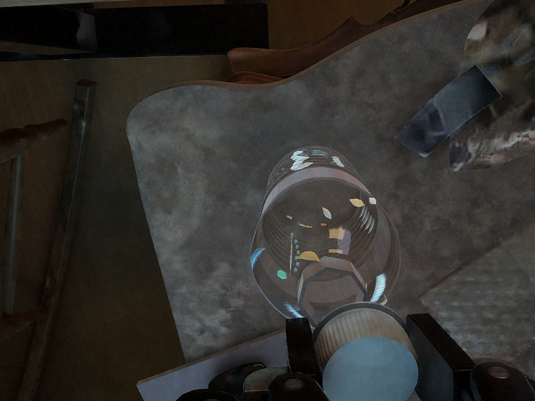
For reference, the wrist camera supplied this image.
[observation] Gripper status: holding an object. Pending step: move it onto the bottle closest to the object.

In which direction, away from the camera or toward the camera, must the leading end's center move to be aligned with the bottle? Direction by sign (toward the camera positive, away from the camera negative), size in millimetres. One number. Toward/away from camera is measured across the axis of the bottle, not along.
+6.3
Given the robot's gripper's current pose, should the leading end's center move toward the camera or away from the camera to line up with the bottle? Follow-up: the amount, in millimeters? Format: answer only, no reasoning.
toward, 6.3 mm
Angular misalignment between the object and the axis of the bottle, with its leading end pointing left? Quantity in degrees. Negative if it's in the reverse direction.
+3
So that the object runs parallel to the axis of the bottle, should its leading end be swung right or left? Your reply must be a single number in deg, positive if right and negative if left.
+3
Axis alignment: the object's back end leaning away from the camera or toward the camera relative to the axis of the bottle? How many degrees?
away, 7°
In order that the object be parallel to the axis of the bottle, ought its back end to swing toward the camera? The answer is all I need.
yes
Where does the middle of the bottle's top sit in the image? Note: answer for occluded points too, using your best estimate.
(333, 300)
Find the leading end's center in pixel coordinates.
(359, 345)
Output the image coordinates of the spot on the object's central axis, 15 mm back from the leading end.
(370, 376)
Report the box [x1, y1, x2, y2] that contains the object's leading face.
[309, 300, 408, 386]
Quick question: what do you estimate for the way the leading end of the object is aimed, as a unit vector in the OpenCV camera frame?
[-0.03, -0.33, 0.94]
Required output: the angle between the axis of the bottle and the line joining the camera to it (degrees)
24°
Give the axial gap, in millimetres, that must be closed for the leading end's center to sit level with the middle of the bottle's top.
22.3 mm
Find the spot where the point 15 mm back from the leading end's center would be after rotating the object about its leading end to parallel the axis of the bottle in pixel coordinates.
(365, 371)
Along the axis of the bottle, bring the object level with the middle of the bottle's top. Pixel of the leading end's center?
(351, 313)
